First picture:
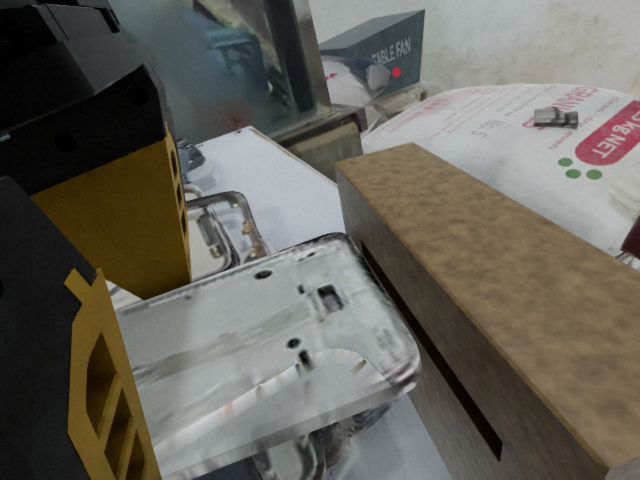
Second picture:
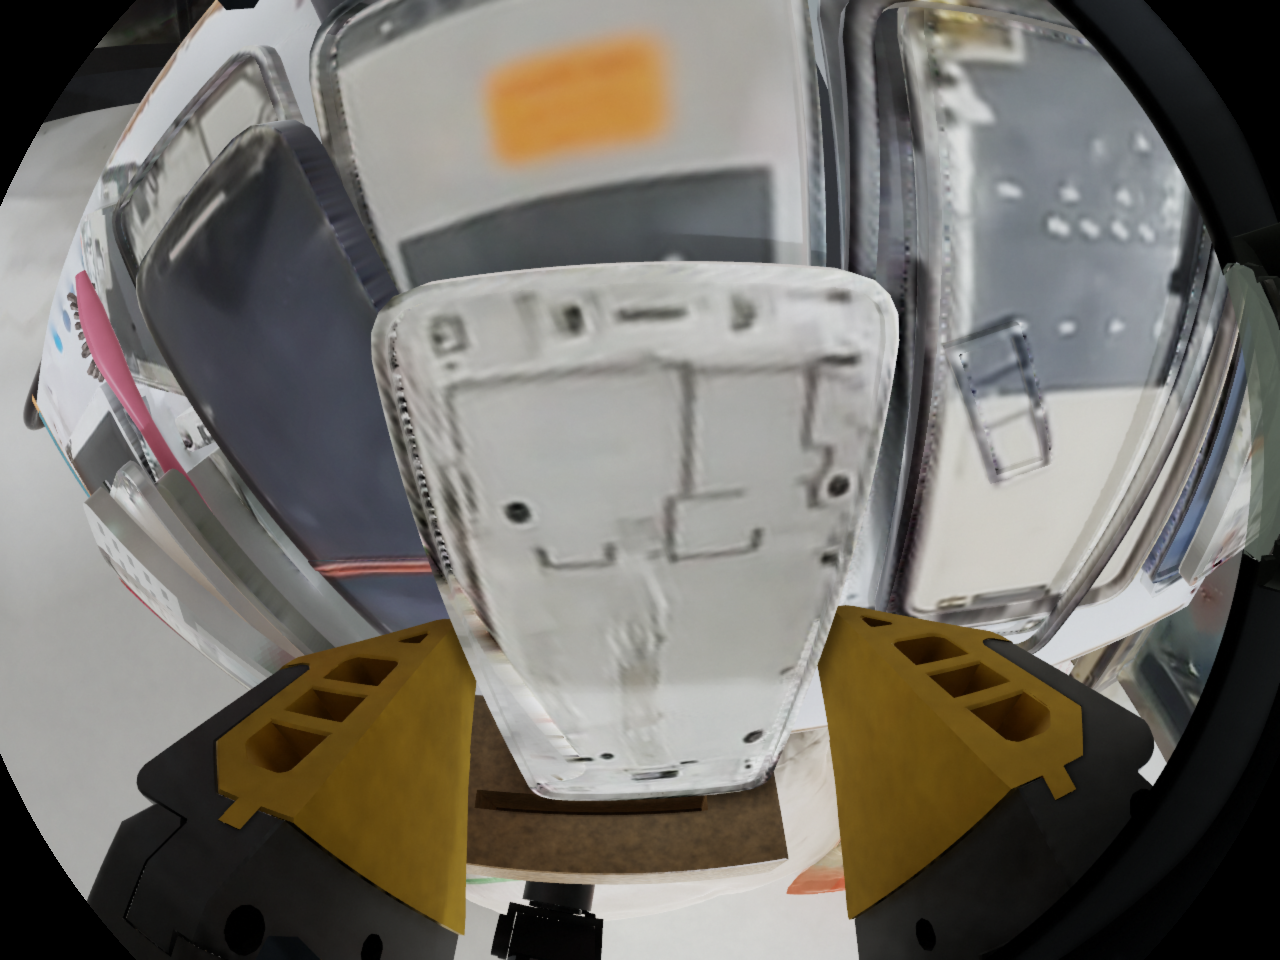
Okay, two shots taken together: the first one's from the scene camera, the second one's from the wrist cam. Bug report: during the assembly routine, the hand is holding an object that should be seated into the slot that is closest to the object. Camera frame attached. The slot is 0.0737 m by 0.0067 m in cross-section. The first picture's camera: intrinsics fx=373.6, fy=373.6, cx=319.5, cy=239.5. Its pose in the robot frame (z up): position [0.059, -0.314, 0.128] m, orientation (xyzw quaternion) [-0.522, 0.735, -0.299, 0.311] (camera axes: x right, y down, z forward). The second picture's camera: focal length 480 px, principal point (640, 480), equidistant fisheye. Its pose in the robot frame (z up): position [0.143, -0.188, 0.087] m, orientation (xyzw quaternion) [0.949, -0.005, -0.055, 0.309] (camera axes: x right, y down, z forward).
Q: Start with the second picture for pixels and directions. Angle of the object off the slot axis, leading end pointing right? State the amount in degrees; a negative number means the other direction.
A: -2
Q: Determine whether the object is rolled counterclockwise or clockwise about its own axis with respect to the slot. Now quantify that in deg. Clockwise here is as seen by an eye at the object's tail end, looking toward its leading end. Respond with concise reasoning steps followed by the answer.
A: Across its leading end, its midline runs from (548, 792) to (752, 782)
Matched to the slot, that would run from (548, 791) to (752, 783)
So it's rolled about 1° counterclockwise
Final answer: Counterclockwise, 1 degree
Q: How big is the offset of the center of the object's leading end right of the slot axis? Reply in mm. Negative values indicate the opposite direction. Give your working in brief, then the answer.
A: Leading end at (651, 792), slot at (588, 805)
Gap along the axis ≈ 1.1 mm
Pushed straight in, it lands at (651, 793)
Its miss has a component of 64.1 px right
Scale that way ≈ 3.2 px/mm
Offset = 64.1 / 3.2 = 20.0 mm
Final answer: 20.0
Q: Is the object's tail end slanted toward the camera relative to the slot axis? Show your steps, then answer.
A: If it were straight, the object would be seen about 17° from end-on
It's seen about 22° from end-on
Its tail end leans 22 - 17 = 5° away from the camera, so its leading end points toward the camera
Final answer: No
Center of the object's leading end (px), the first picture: (378, 285)
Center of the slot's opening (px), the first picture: (409, 316)
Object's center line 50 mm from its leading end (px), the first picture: (224, 343)
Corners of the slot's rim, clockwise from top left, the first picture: (360, 238), (502, 442), (499, 463), (362, 254)
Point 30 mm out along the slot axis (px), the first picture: (297, 352)
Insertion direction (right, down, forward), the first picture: [0.95, -0.28, 0.12]
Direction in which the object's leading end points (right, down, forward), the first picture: [0.94, -0.35, 0.05]
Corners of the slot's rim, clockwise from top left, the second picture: (477, 789), (706, 790), (708, 810), (474, 807)
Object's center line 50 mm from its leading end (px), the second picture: (648, 712)
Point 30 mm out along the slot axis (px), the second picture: (572, 776)
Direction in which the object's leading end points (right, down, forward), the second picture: [0.03, 0.86, 0.51]
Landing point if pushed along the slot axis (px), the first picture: (381, 284)
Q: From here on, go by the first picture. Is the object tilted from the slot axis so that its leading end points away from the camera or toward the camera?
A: Toward
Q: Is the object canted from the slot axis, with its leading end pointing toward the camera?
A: Yes
